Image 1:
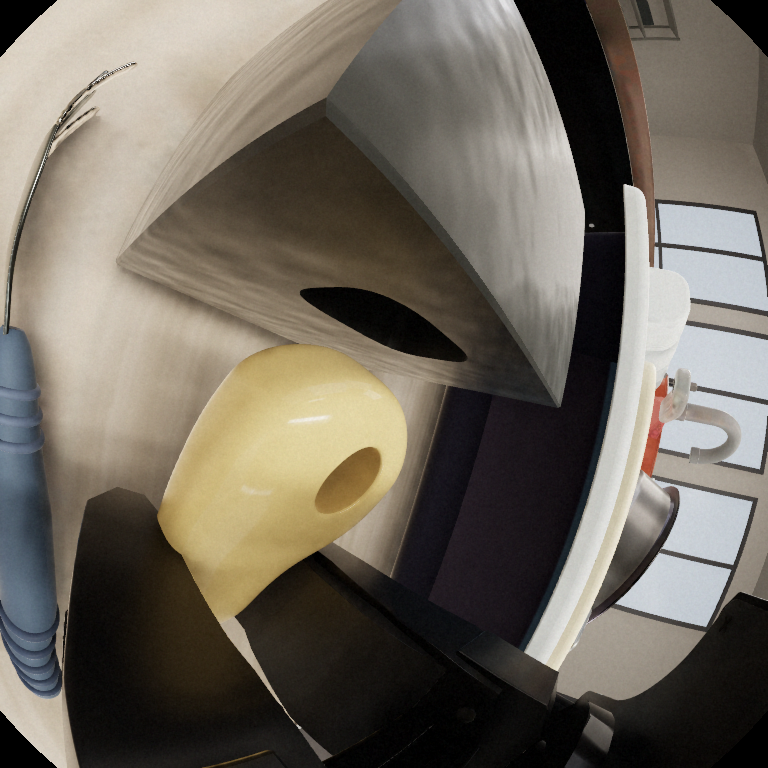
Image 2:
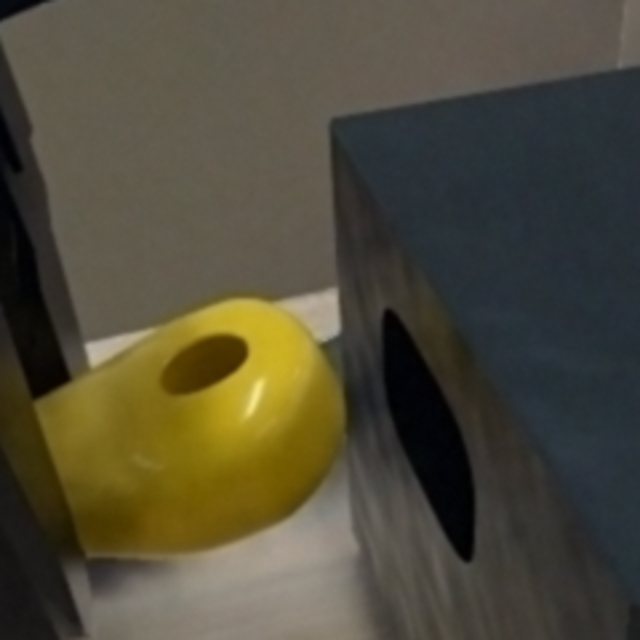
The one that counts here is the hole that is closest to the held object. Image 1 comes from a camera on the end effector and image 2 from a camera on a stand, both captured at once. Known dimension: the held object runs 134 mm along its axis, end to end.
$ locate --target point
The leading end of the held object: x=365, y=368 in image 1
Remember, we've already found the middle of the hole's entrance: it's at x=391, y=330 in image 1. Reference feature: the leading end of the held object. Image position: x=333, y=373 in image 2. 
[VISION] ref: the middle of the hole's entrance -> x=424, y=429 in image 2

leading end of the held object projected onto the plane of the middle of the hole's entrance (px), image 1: x=383, y=311
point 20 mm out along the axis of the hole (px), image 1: x=352, y=462
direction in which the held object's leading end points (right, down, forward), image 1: [0.60, -0.80, -0.01]
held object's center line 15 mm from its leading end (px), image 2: x=202, y=425
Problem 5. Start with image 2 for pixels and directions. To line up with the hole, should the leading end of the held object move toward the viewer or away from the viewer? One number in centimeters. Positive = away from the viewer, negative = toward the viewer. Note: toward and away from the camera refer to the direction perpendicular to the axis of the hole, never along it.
-0.31
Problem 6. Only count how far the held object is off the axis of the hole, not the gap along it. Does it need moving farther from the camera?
No.
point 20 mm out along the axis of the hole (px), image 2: x=233, y=472
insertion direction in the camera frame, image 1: [0.28, -0.96, 0.09]
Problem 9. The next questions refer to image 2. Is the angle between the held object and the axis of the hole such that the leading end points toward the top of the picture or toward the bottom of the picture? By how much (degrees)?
9° up
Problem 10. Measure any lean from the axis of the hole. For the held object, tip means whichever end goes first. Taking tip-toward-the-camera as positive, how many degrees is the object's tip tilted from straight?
19 degrees
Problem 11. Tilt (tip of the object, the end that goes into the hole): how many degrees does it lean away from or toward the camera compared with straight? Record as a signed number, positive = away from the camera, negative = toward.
-19°
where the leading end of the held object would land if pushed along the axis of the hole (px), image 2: x=401, y=359
